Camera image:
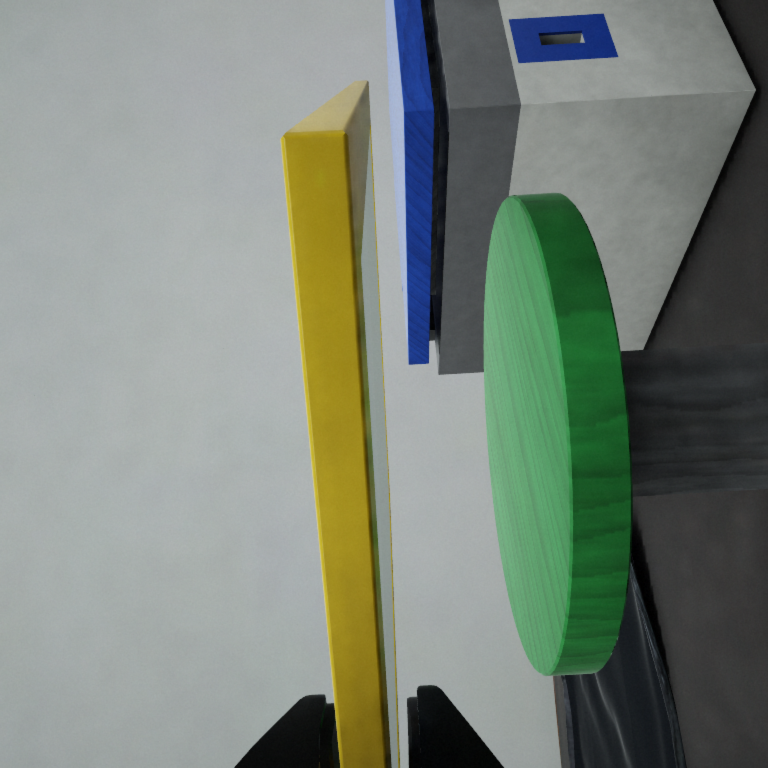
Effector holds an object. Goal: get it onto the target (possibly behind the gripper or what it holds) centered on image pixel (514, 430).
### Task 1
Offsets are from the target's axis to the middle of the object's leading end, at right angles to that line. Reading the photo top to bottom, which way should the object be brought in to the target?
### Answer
Toward the top

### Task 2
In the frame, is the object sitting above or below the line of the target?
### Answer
Below
